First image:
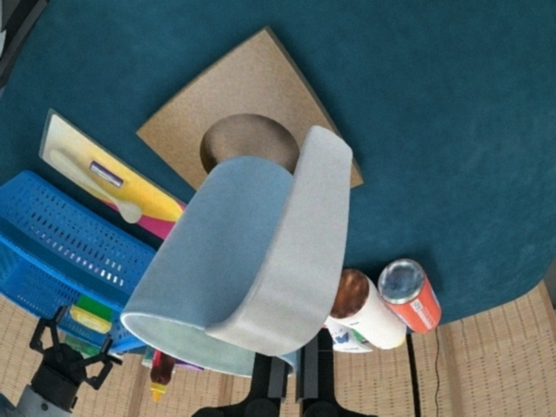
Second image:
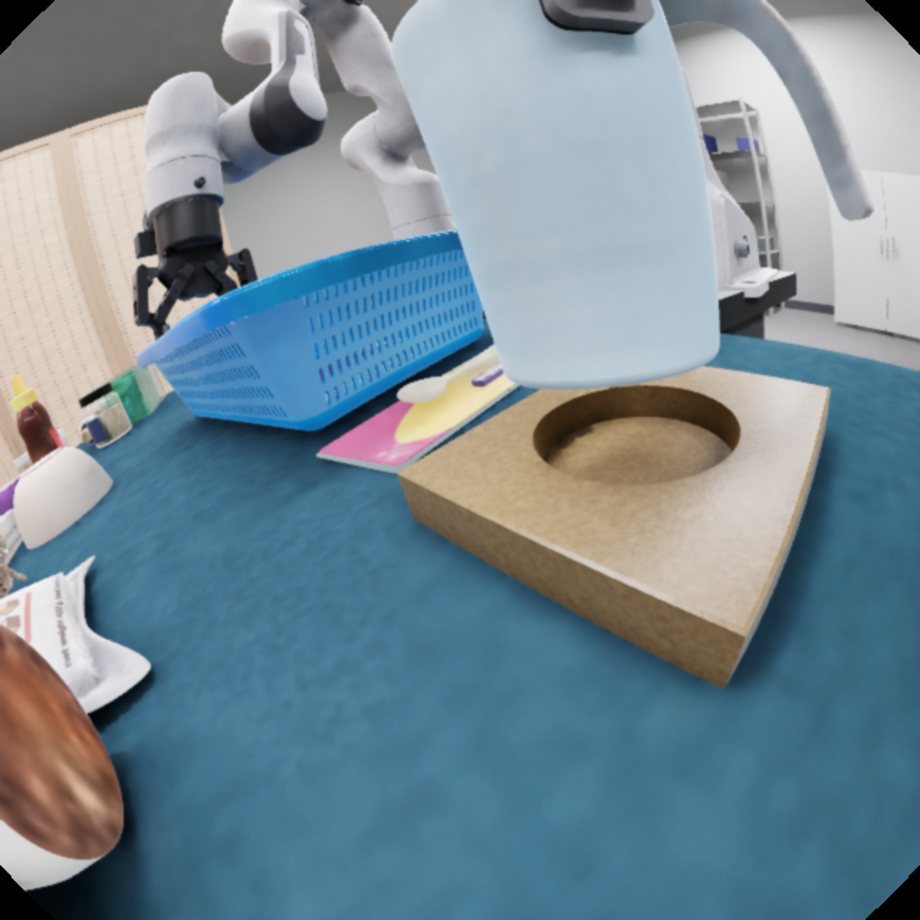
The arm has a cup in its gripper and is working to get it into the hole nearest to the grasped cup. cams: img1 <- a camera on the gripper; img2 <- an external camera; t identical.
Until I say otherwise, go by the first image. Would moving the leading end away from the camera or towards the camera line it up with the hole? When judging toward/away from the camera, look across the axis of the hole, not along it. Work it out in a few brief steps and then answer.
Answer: The first image: leading end at (254, 194), hole at (249, 159)
The second image: leading end at (611, 360), hole at (636, 424)
Let g be the gap along the axis, d the offset away from the first image's camera, and s the offset to the right in the first image
s ≈ 8.2 mm
In the first image it looks 21.5 mm out along the axis: 0.6 g + 0.8 d - 0.03 s = 21.5
In the second image it looks 18.9 mm out along the axis: 0.9 g - 0.1 d - 0.43 s = 18.9
Solving: g = 25.8 mm, d = 7.8 mm
Final answer: towards
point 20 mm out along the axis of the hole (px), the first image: (244, 177)
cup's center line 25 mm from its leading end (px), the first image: (245, 223)
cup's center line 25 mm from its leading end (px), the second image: (596, 274)
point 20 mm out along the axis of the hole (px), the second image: (631, 367)
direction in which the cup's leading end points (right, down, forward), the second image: [0.23, 0.90, 0.37]
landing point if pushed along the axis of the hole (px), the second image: (619, 439)
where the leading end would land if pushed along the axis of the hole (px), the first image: (258, 170)

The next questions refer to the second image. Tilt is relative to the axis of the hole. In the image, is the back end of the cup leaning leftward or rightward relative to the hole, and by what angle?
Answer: Leftward, 2°

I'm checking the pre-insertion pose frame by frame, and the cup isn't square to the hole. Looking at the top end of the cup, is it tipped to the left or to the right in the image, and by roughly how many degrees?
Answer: To the left, about 2°

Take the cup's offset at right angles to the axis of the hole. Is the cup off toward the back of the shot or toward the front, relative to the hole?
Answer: Toward the front

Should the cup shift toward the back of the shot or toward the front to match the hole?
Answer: Toward the back
